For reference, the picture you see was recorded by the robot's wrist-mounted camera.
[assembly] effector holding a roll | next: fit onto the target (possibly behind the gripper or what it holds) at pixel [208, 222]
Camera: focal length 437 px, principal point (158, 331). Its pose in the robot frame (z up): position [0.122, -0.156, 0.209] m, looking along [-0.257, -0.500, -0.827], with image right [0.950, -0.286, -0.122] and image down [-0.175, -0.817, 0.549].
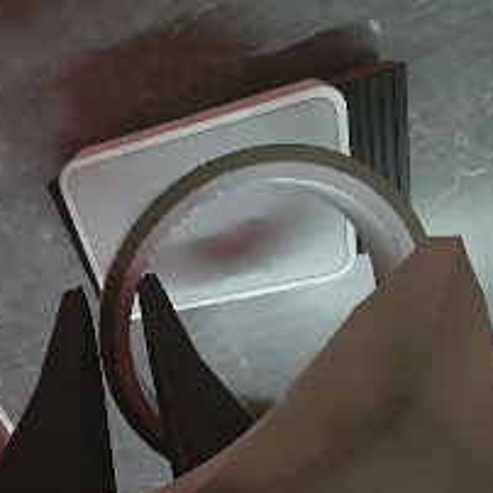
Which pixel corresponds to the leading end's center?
(254, 317)
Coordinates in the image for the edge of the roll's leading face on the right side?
(398, 302)
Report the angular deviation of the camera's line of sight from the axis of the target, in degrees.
19.5°
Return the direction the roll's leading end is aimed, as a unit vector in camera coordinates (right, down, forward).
[-0.12, -0.28, 0.95]
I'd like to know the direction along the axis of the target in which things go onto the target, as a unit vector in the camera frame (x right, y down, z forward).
[0.12, -0.55, 0.83]
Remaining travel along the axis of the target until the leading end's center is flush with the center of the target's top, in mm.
Hard to tell from this far: roughly 43 to 61 mm. A closer look would settle it.
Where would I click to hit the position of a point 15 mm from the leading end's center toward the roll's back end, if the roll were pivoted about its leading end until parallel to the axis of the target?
(257, 346)
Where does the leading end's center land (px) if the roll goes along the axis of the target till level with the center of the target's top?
(247, 252)
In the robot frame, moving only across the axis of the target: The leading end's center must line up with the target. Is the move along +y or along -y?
+y
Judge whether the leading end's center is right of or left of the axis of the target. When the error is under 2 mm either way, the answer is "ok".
right
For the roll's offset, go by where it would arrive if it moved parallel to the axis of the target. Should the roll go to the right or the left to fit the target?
It should go to the left.
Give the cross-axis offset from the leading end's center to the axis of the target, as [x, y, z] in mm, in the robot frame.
[-11.7, 15.0, 0.0]
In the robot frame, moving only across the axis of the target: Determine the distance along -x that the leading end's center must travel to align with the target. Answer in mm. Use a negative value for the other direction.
12
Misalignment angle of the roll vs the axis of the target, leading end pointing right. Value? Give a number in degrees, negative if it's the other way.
-15.6
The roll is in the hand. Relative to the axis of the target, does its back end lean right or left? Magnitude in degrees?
right, 15.6°
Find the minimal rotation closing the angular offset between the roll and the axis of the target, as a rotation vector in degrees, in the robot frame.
[13, -18, 0]
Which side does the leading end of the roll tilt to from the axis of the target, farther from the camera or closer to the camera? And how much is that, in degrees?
farther, 16.1°
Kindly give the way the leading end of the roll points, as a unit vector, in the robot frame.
[-0.31, -0.21, -0.93]
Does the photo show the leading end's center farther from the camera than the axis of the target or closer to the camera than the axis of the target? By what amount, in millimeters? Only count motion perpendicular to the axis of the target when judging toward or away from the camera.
farther, 13 mm
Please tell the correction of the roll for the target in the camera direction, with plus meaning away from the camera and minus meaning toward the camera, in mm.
-13 mm
